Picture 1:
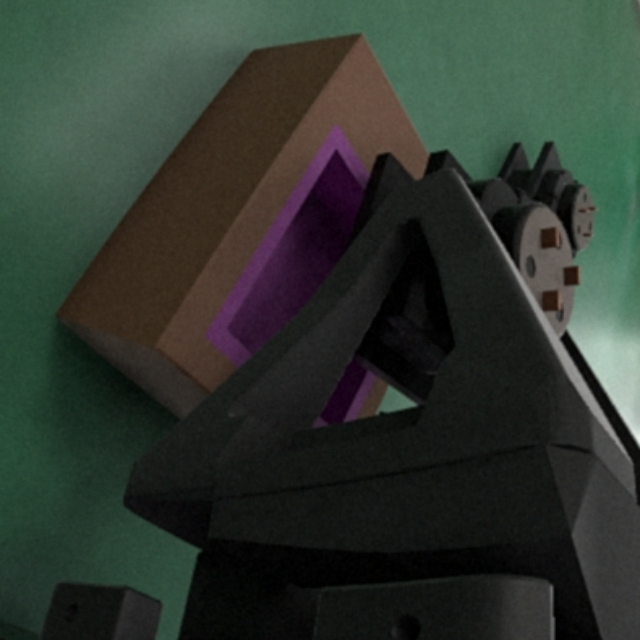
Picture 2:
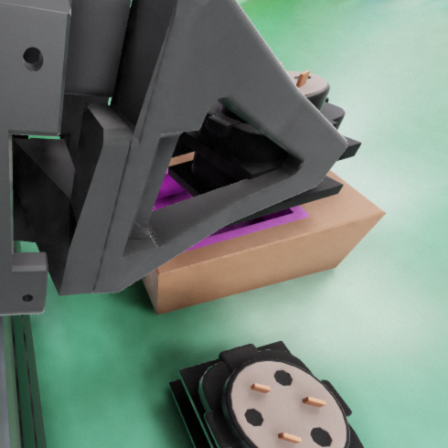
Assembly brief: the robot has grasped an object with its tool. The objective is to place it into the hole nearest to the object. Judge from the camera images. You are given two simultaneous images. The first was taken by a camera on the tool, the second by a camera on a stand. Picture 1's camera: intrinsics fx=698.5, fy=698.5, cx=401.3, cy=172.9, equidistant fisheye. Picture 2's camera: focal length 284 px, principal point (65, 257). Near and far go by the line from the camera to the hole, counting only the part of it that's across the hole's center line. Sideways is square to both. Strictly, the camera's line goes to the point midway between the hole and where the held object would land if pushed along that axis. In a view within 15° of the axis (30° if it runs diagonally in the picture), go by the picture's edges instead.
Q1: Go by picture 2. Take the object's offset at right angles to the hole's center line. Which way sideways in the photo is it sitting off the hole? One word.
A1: right
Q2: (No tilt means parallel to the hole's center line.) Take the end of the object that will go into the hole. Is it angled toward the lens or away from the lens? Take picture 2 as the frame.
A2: Toward the lens
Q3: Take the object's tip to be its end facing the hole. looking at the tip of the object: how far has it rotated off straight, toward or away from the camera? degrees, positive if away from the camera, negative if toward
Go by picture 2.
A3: -10°
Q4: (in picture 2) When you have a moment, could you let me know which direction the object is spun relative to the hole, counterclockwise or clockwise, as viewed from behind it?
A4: Counterclockwise
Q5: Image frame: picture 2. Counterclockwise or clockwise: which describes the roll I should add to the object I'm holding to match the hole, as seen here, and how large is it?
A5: Clockwise, 6°.
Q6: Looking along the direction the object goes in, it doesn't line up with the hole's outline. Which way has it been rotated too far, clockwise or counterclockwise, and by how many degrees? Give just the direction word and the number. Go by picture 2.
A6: counterclockwise 6
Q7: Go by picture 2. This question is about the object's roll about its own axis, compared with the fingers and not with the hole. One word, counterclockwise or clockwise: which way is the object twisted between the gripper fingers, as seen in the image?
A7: counterclockwise
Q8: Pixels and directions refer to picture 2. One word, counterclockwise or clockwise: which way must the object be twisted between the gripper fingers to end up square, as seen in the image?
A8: clockwise
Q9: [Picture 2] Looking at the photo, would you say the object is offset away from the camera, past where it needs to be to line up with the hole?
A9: No
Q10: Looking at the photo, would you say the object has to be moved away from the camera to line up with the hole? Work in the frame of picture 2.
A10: Yes
